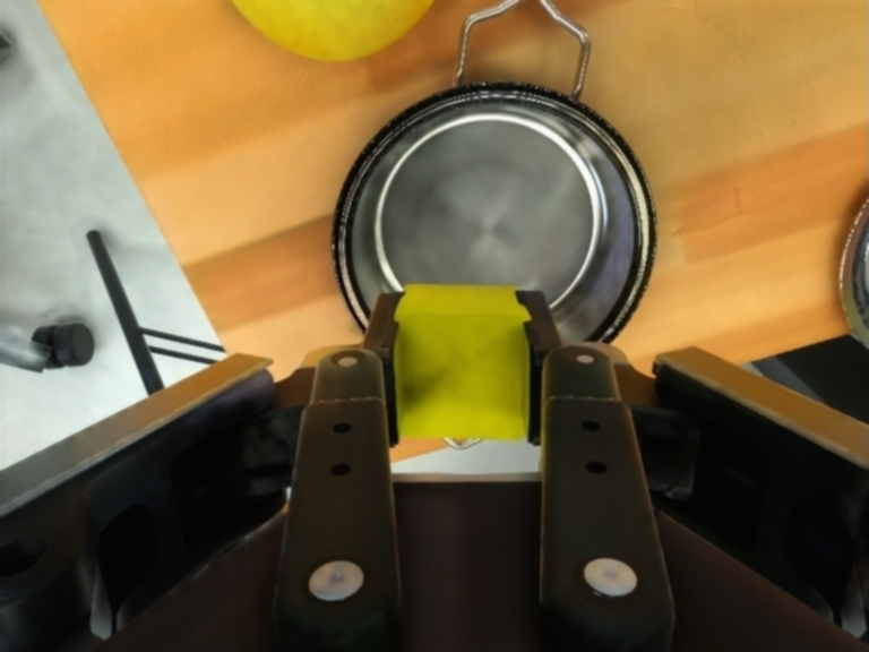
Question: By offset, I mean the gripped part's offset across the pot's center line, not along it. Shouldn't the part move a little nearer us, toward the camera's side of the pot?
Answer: Yes
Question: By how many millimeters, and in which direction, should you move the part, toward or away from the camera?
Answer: 9 mm toward the camera
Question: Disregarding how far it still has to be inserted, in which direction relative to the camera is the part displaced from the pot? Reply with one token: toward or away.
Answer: away
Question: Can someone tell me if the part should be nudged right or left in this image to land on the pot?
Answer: It should be nudged right.
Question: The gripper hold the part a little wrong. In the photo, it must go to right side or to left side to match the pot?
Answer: Right side
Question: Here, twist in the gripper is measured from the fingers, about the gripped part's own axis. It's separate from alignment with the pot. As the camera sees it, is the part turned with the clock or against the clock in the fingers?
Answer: with
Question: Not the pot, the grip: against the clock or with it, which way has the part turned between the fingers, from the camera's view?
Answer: with
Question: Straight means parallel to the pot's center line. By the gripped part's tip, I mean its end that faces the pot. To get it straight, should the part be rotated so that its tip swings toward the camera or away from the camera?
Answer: Toward the camera
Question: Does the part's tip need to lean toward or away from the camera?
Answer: It needs to lean toward the camera.
